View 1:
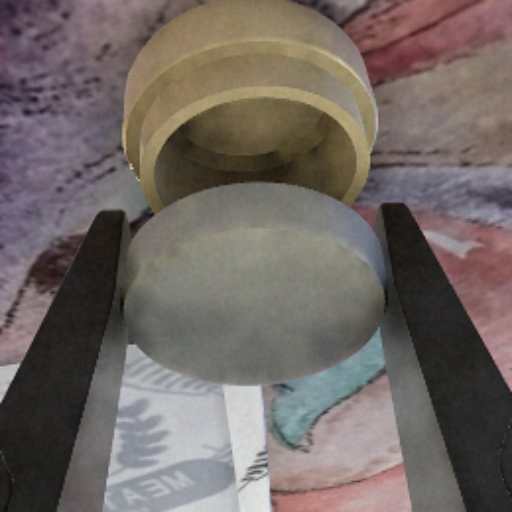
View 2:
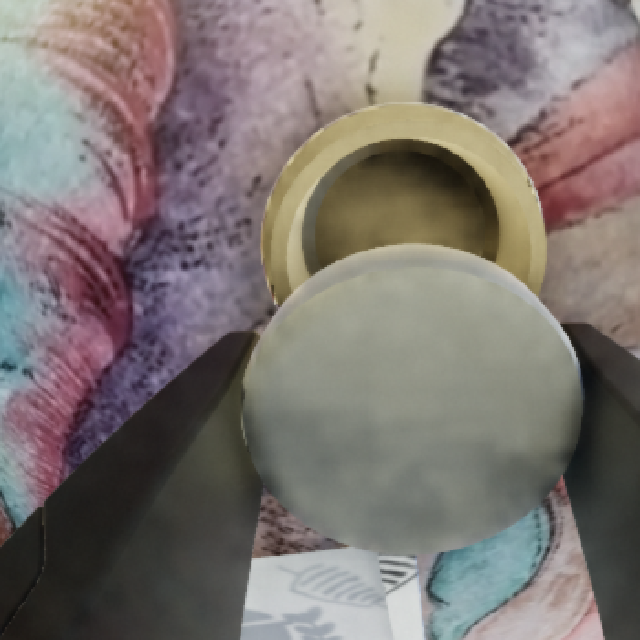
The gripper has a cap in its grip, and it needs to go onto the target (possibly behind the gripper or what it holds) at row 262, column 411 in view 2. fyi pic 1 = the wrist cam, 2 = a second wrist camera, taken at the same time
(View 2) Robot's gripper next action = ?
Tilt the cap's tail end 3 degrees to the right, pivoting on its leading end. Move the cap 4 mm to the right and 16 mm nearer to the camera. Then guide it straight on.
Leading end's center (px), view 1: (254, 268)
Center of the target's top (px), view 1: (256, 173)
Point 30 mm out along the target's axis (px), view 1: (276, 360)
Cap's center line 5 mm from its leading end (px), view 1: (255, 296)
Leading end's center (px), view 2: (412, 401)
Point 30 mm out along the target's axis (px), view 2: (460, 383)
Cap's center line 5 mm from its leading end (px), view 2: (414, 423)
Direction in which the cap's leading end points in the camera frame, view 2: [-0.06, -0.44, 0.90]
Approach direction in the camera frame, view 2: [-0.12, -0.44, 0.89]
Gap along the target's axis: 4 mm
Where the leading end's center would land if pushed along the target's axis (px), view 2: (408, 384)
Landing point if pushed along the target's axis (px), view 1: (252, 245)
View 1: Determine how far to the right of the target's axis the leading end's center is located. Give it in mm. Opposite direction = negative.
-2
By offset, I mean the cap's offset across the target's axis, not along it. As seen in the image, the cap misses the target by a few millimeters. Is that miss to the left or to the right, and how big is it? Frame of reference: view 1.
To the left, 2 mm
